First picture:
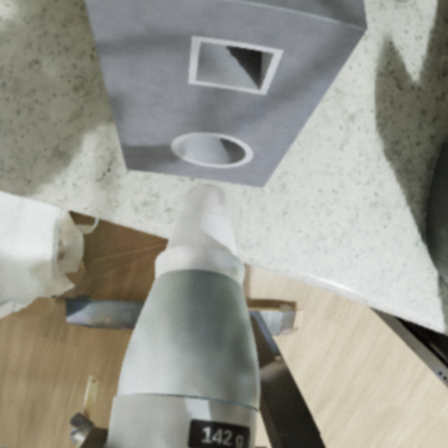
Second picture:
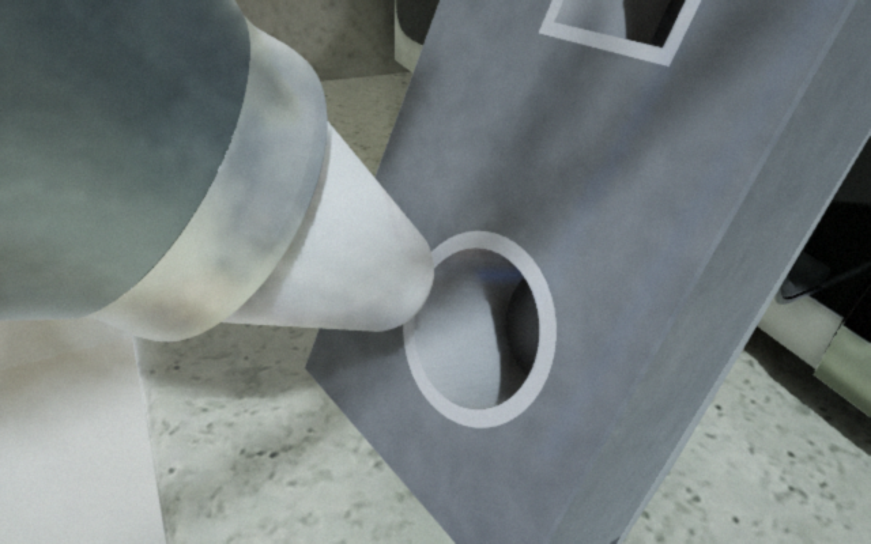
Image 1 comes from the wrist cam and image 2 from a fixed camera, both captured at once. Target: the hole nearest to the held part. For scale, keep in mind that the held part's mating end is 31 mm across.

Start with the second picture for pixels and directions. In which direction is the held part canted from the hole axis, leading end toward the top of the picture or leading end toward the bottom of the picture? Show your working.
Leading end at [397, 283]
50 mm back along its center line: [104, 134]
If it were straight, that would be at [49, 262]
The difference has a component of 122.6 px toward the top of the picture
At about 9.69 px/mm, that's 122.6 / 9.69 = 12.7 mm
Its rear end leans asin(12.7 / 50) = 15° that way, so its leading end points toward the bottom of the picture
Final answer: Down
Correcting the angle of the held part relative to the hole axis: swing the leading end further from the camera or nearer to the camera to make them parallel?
Nearer
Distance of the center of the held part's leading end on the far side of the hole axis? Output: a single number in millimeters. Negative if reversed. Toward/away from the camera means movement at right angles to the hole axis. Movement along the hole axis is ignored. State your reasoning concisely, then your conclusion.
The second picture: leading end at [397, 283], hole at [470, 327]
The first picture: leading end at [206, 192], hole at [211, 151]
Let g be the gap along the axis, d the offset away from the second picture's camera, and s the offset downward in the second picture
s ≈ -8.1 mm
In the second picture it looks 12.2 mm out along the axis: 0.63 g + 0.77 d + 0.04 s = 12.2
In the first picture it looks 18.6 mm out along the axis: 0.91 g + 0.18 d + 0.37 s = 18.6
Solving: g = 24.5 mm, d = -3.8 mm
Final answer: -3.8
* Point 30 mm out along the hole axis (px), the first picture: [205, 209]
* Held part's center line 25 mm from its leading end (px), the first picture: [202, 240]
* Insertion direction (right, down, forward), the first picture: [0.13, -0.99, 0.06]
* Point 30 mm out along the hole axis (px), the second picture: [357, 330]
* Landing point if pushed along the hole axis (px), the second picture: [485, 288]
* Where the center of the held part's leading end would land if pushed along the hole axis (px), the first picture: [212, 143]
